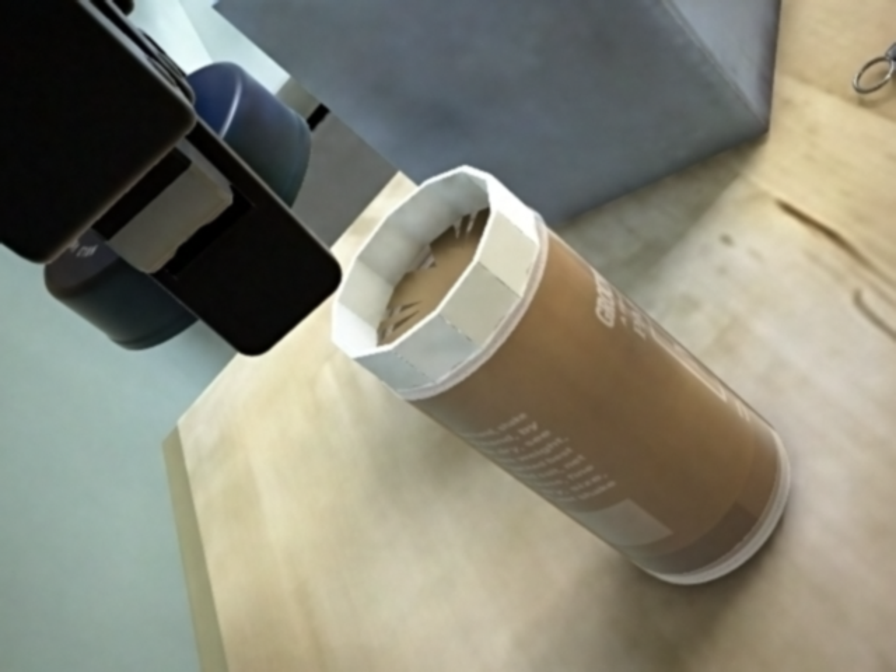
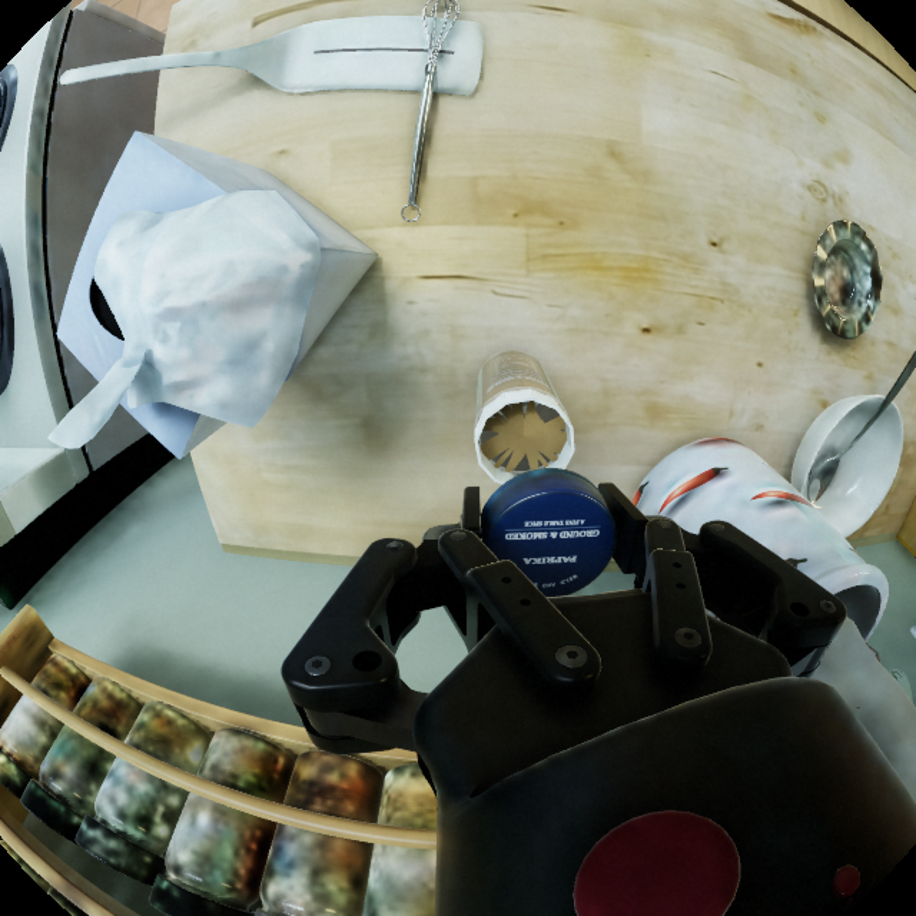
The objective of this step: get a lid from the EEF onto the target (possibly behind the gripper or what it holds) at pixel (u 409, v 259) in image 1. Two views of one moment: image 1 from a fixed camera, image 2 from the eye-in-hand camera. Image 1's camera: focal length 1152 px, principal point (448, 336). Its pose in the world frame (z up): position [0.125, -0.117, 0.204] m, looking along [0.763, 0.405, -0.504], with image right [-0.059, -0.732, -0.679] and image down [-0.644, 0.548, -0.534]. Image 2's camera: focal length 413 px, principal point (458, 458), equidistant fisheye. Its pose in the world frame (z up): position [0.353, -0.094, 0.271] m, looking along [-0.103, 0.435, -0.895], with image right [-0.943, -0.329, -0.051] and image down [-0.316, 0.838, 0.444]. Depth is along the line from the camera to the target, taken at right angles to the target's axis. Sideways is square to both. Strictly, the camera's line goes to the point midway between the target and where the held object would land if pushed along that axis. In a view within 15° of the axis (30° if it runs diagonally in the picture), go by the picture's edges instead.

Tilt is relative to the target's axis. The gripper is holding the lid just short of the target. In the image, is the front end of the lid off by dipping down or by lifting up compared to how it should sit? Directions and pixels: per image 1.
down
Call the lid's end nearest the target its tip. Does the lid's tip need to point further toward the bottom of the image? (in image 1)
No
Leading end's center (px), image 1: (208, 228)
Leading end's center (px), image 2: (543, 526)
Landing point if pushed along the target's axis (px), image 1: (355, 337)
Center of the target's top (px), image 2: (525, 445)
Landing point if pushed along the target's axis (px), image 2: (534, 481)
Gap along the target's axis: 0.0364 m
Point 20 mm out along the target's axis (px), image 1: (335, 198)
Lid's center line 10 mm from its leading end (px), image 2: (548, 541)
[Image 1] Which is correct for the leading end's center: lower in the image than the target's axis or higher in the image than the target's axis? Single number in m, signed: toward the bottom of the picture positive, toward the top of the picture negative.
0.0187
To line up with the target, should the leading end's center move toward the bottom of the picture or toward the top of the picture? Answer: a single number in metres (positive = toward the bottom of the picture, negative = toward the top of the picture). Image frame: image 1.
-0.0187
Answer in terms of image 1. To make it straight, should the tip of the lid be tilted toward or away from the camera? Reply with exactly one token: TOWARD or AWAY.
TOWARD
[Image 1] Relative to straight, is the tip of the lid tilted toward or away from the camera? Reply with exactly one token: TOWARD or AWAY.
AWAY
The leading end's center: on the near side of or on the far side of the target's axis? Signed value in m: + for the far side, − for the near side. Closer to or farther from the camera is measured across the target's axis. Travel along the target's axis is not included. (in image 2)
0.0188
